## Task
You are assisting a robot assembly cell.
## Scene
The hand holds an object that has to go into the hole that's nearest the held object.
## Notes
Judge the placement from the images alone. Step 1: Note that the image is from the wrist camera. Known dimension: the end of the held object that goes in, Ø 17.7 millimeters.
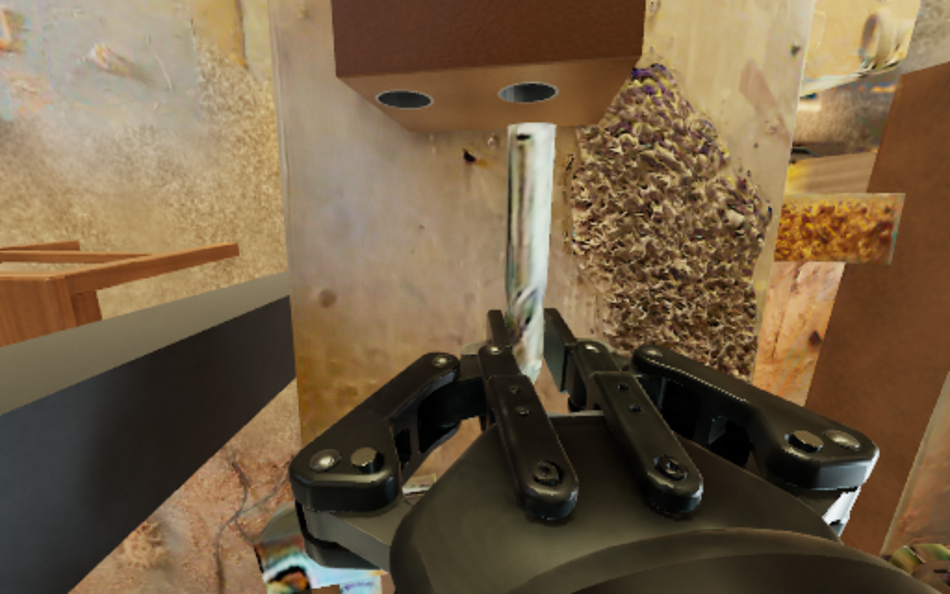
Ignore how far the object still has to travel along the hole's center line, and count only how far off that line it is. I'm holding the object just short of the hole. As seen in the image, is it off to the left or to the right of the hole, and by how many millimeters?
To the right, 1.7 mm
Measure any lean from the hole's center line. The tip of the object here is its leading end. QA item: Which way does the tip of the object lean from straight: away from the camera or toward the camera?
The tip leans 6° toward the camera.
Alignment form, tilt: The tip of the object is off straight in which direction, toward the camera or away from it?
The tip is off straight by 6° toward the camera.
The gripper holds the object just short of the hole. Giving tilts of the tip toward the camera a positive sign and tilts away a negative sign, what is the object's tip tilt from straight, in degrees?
+6°
